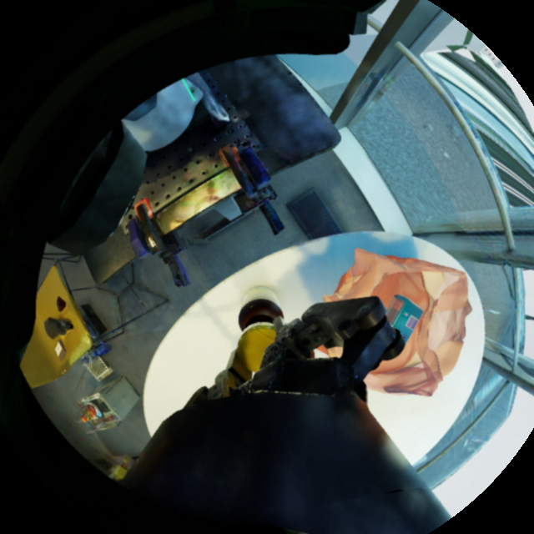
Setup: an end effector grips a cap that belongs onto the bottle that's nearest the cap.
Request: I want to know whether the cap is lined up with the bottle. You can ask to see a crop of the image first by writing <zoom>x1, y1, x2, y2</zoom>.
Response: <zoom>200, 290, 300, 390</zoom>
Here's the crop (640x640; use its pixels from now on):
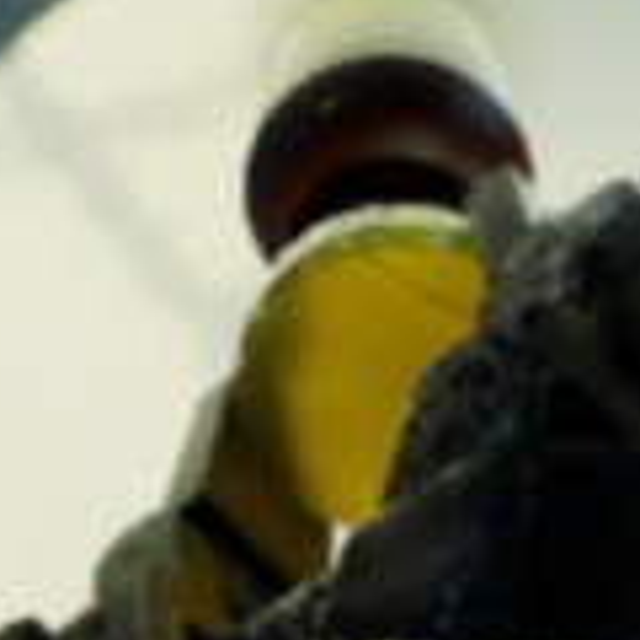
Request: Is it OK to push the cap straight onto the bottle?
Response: Not yet. Swing the cap's back end 6° farther from the camera, pivoting on its leading end. Then push it straight on.
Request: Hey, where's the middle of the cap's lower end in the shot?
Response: [399, 350]
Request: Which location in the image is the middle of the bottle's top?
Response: [392, 259]
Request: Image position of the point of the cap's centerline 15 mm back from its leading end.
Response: [404, 395]
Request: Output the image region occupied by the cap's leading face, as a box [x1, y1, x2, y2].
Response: [245, 203, 552, 486]
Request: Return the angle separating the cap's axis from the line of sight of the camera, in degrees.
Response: 21°
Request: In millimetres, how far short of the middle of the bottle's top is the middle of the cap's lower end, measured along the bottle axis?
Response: 30.1 mm
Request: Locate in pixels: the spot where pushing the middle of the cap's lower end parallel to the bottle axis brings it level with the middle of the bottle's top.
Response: [395, 261]
